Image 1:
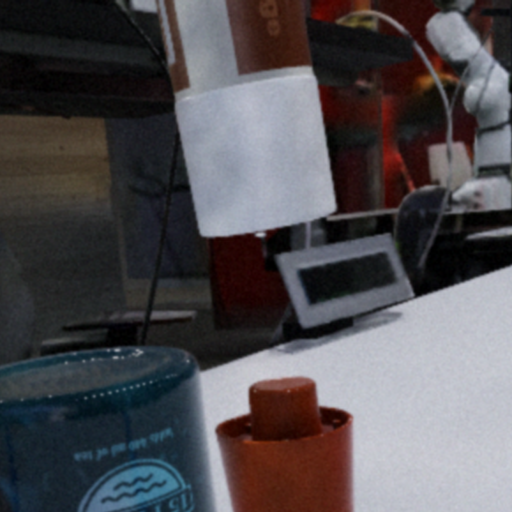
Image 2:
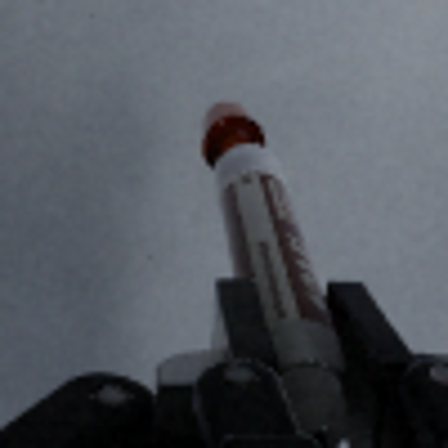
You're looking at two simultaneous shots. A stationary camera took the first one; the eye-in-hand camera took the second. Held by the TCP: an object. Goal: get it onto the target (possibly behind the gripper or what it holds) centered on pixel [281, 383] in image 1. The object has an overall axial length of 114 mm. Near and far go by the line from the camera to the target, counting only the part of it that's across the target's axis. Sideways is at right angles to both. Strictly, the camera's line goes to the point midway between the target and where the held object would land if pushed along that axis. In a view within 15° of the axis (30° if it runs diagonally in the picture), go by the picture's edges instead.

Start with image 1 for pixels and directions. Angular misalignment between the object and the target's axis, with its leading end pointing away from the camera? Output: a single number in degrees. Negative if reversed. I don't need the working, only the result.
3
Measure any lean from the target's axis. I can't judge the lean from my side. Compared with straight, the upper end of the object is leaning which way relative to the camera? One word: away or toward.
toward
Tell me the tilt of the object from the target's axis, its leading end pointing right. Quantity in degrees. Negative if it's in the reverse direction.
4
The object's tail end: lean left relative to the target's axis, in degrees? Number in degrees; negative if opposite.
4
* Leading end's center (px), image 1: [268, 223]
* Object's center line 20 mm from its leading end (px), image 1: [239, 59]
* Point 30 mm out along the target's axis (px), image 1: [257, 152]
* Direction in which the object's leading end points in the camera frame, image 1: [0.18, 0.95, 0.26]
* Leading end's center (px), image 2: [246, 174]
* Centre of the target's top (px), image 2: [236, 150]
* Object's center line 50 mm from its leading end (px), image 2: [272, 271]
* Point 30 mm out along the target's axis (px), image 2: [250, 186]
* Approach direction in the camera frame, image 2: [-0.04, -0.40, 0.92]
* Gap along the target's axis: 21.0 mm
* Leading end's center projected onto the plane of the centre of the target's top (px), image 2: [237, 149]
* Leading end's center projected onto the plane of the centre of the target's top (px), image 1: [284, 382]
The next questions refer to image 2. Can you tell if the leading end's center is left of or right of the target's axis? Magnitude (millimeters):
Right, 0.4 mm
